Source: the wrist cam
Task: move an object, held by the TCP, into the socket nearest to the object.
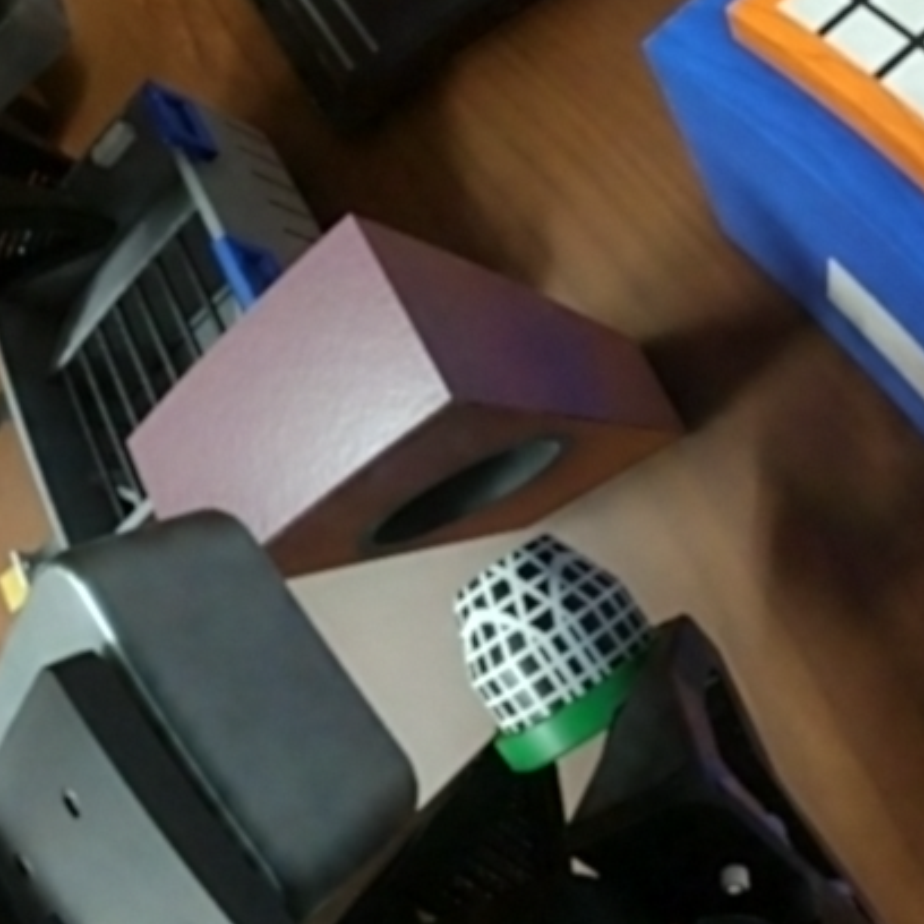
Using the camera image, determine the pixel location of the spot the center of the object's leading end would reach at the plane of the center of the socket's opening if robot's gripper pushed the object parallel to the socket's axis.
(465, 497)
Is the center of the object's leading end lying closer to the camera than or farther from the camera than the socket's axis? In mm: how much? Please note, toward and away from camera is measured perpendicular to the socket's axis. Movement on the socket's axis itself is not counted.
Hard to tell from this view: probably between 3.0 mm closer and 8.0 mm farther. I'd look again from closer, or from another side.
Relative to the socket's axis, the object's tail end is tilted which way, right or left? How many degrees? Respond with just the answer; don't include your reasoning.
right, 8°
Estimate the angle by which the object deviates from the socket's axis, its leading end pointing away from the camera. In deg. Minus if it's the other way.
-2
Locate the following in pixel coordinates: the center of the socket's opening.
(466, 494)
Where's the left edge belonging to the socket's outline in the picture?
(374, 543)
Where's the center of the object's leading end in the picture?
(500, 565)
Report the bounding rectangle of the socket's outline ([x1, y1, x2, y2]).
[371, 441, 558, 544]
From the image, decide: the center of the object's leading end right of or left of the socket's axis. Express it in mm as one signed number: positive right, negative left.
-0.5
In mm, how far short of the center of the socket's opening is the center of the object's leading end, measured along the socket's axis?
16.6 mm
